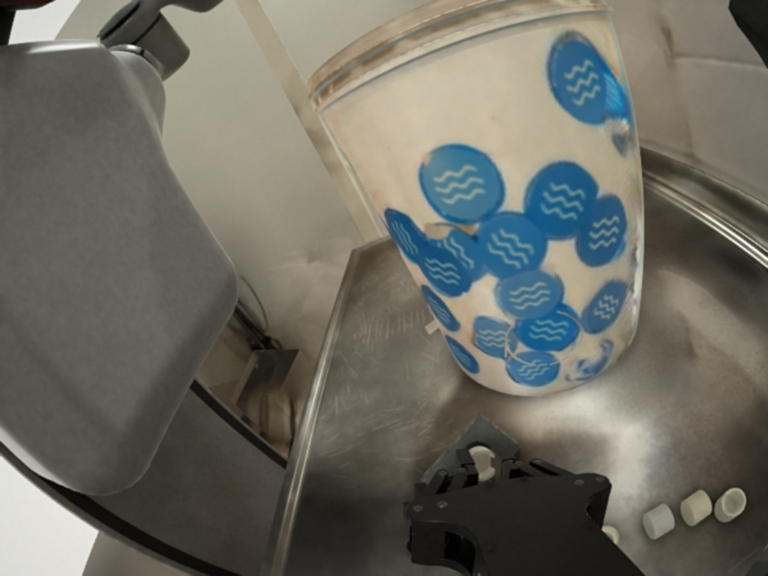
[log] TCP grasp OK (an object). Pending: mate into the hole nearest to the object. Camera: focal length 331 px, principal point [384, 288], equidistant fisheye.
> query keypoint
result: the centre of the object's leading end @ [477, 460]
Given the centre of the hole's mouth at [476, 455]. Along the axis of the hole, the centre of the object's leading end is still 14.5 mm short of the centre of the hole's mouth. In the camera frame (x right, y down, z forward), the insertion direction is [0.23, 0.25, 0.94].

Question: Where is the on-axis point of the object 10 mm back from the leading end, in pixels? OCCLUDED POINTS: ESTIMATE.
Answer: [481, 464]

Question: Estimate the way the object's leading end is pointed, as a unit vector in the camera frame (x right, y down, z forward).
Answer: [0.05, 0.30, 0.95]

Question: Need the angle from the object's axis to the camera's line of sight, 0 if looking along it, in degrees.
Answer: 18 deg

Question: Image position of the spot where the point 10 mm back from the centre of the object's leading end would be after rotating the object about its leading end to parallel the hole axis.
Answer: [478, 465]

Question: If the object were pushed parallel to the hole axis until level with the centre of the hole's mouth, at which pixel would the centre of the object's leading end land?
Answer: [476, 455]

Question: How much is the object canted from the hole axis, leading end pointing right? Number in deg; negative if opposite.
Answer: -10

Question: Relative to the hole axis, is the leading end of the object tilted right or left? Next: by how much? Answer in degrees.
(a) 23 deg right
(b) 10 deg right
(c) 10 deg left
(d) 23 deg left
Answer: c

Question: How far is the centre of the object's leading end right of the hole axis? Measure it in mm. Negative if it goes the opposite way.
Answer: 0

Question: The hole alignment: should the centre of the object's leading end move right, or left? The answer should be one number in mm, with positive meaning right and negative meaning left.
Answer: 0
